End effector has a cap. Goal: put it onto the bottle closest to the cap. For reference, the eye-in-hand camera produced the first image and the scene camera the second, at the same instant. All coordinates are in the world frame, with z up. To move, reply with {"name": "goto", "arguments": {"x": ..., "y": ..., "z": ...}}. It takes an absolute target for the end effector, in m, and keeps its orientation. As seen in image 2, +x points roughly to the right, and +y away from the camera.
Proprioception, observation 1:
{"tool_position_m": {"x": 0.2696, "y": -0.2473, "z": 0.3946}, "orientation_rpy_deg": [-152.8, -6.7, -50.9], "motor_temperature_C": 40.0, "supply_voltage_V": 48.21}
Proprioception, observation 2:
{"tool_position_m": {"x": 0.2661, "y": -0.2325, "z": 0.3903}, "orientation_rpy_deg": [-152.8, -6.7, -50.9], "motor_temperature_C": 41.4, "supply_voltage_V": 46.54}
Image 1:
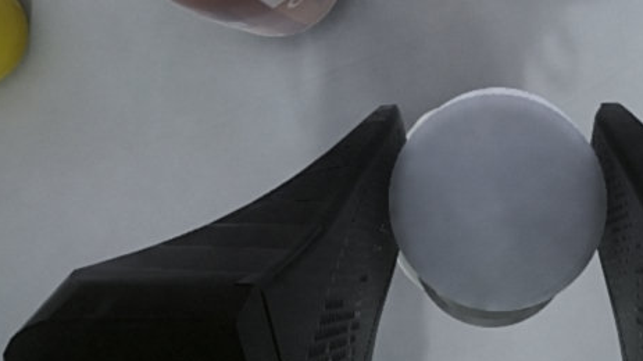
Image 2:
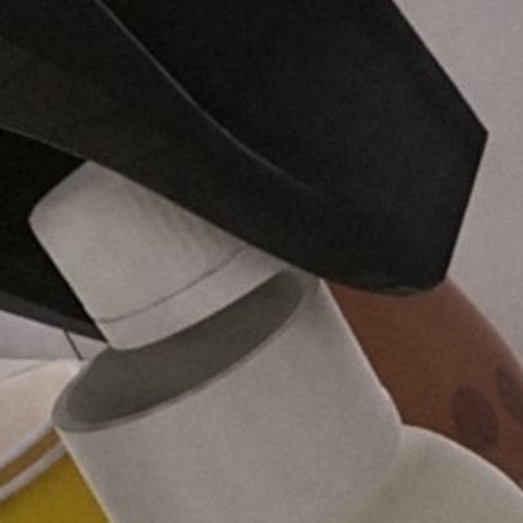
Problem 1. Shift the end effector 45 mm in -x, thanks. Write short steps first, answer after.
Now at {"x": 0.2661, "y": -0.2325, "z": 0.3903}
Move by {"x": -0.0450, "y": 0.0000, "z": 0.0000}
x: 0.2661 - 0.0450 = 0.2211
y: -0.2325 + 0.0000 = -0.2325
z: 0.3903 + 0.0000 = 0.3903
=> {"name": "goto", "arguments": {"x": 0.2211, "y": -0.2325, "z": 0.3903}}
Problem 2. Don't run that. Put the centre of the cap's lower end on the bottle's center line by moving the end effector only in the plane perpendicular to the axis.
{"name": "goto", "arguments": {"x": 0.2549, "y": -0.2406, "z": 0.3903}}
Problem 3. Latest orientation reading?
[-152.8, -6.7, -50.9]
